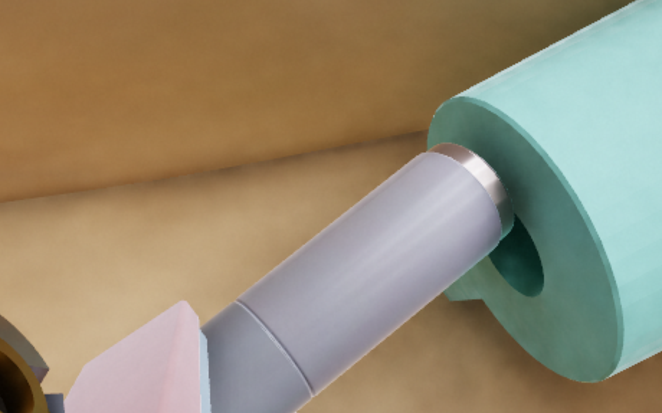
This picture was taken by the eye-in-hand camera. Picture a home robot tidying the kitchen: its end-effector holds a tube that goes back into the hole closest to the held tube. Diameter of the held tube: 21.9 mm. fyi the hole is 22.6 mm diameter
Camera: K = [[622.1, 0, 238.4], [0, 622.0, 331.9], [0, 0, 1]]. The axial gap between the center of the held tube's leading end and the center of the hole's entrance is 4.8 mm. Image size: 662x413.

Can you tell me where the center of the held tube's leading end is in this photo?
[469, 190]
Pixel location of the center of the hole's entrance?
[507, 246]
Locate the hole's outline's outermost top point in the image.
[480, 195]
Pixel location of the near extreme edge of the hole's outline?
[531, 237]
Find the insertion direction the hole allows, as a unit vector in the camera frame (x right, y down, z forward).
[0.89, -0.46, -0.05]
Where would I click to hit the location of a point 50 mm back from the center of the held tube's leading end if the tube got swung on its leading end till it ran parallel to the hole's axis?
[226, 316]
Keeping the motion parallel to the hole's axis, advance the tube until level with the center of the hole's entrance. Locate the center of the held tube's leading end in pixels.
[493, 178]
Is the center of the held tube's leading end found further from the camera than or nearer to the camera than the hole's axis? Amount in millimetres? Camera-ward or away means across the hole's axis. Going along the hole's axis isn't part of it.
nearer, 8.8 mm
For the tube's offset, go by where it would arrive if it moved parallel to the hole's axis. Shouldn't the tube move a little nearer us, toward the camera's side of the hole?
No
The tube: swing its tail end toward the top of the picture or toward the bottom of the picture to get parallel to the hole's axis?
up
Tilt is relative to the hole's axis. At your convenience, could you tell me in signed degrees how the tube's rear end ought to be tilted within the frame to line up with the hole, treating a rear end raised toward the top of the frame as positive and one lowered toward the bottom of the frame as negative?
+11°
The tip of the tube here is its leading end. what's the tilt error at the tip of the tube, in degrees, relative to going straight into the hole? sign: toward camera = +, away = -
-8°
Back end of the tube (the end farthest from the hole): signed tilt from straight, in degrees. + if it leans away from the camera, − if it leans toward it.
-8°
